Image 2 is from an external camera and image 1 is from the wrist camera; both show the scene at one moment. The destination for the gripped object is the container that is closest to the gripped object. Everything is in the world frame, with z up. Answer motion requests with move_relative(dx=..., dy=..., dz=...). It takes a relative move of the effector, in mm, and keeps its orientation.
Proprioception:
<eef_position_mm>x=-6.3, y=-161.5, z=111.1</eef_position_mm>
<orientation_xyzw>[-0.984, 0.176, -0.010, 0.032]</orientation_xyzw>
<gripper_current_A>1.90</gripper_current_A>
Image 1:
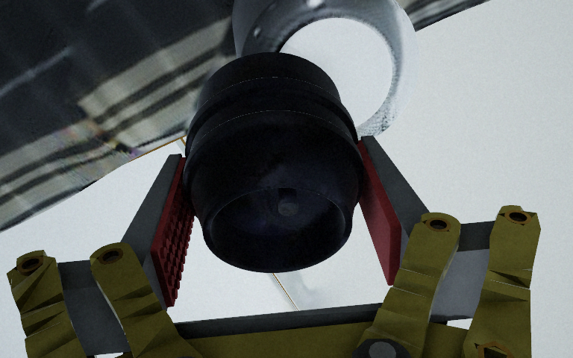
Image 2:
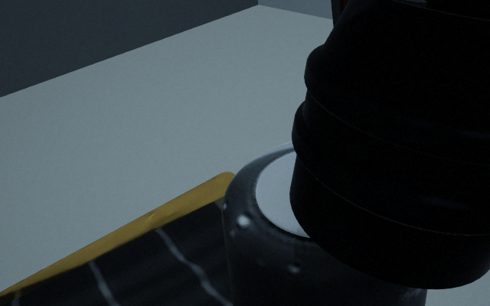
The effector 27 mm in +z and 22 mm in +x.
move_relative(dx=22.0, dy=0.0, dz=27.0)
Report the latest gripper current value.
1.90 A
